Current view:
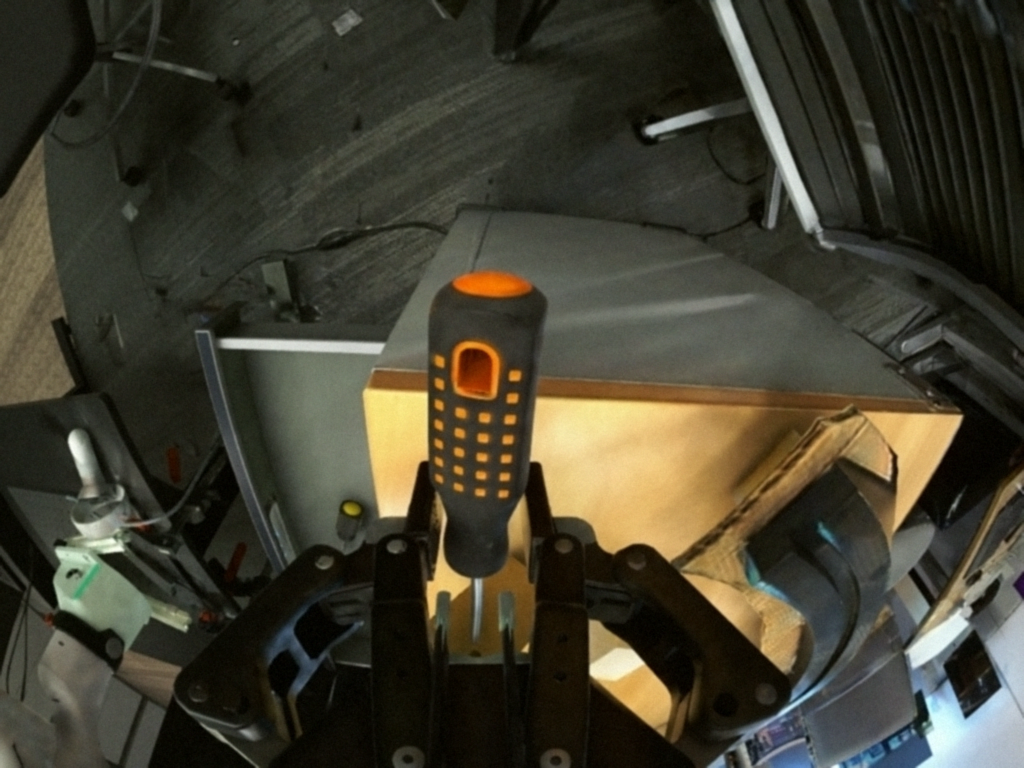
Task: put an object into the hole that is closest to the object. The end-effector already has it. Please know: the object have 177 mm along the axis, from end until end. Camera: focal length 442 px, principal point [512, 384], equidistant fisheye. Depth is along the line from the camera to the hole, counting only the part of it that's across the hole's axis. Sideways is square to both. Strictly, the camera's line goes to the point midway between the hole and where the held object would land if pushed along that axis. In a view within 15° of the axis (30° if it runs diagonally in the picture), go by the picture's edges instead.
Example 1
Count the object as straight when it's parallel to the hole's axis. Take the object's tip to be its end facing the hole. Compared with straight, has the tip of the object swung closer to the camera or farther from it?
farther

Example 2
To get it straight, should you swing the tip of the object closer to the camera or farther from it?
closer

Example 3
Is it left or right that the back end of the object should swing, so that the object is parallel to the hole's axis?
Right

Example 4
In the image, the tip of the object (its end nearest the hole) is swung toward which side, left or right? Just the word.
right

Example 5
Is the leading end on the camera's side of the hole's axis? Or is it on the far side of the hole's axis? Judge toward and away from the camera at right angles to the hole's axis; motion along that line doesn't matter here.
Far side

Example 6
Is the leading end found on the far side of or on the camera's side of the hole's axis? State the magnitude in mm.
Far side, 3.6 mm

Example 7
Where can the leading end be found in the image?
[473, 643]

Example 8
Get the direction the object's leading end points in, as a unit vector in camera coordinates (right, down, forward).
[-0.08, 0.87, 0.48]

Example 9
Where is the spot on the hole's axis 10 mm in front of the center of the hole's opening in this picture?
[483, 647]

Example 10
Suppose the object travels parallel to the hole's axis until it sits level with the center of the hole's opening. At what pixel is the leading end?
[472, 645]
